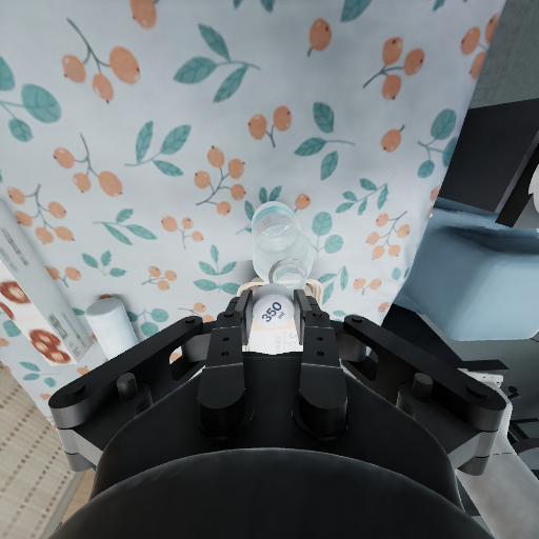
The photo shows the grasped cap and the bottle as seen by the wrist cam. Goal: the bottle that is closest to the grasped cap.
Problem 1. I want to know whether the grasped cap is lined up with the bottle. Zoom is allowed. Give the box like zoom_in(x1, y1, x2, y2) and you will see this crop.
zoom_in(230, 250, 340, 360)
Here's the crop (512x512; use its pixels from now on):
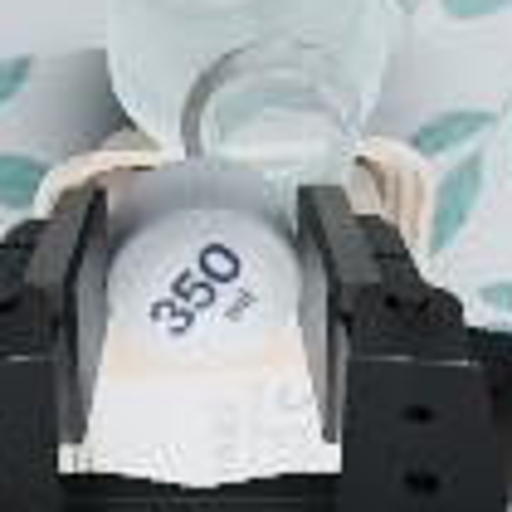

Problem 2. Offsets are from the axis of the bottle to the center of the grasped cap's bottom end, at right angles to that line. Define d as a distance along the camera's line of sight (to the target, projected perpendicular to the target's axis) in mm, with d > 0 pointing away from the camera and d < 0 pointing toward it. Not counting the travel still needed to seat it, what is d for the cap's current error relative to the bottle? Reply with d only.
3.2

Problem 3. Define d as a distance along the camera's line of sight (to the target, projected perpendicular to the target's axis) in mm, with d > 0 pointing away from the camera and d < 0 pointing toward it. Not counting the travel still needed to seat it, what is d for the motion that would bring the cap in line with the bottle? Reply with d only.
-3.2

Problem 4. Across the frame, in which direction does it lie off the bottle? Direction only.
left

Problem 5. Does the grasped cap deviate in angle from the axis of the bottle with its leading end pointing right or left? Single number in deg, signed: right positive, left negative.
1.6

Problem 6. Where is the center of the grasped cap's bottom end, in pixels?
(199, 233)

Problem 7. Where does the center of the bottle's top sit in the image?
(284, 169)

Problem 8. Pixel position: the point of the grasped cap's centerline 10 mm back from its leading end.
(203, 273)

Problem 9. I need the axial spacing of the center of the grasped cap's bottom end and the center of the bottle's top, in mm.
8.2

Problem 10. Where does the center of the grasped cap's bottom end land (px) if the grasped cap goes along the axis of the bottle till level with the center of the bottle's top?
(195, 203)

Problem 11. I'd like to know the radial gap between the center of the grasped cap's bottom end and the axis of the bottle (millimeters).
15.9
